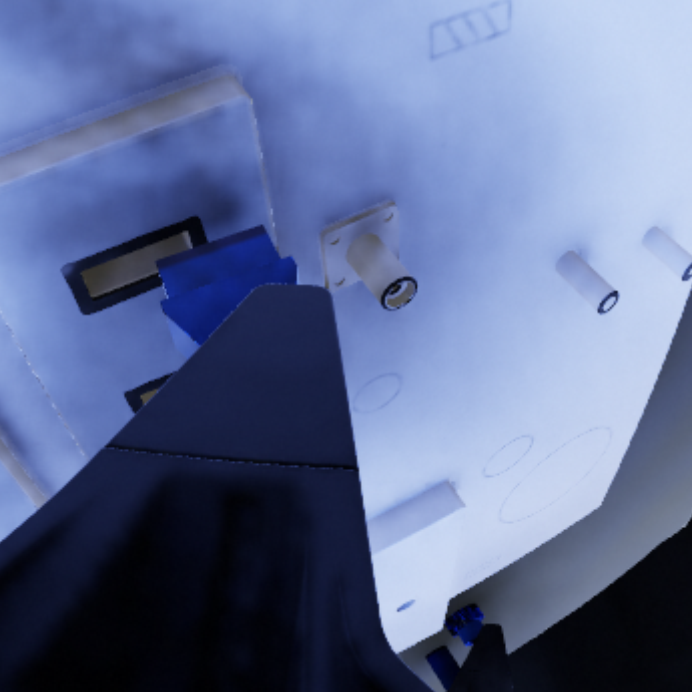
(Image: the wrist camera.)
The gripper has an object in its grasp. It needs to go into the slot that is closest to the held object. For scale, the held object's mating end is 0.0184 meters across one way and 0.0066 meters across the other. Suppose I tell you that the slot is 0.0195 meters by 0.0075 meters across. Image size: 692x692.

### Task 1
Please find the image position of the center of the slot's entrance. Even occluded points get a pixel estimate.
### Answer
(139, 266)
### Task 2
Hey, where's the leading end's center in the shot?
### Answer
(212, 255)
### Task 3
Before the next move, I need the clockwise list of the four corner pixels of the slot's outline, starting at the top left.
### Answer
(79, 271), (188, 229), (197, 261), (92, 302)
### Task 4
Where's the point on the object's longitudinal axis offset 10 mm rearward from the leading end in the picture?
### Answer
(231, 300)
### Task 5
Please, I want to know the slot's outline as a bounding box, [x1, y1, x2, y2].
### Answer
[79, 229, 197, 302]
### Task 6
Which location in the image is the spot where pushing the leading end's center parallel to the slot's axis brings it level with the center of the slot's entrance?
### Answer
(200, 235)
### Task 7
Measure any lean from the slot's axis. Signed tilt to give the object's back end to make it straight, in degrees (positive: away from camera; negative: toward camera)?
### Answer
-4°
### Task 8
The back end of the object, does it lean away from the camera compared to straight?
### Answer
Yes
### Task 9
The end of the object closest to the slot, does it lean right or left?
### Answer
It leans right.
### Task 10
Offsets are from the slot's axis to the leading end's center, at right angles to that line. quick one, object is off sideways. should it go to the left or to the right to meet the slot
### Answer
to the left
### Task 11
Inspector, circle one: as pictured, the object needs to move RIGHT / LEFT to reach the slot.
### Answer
Left
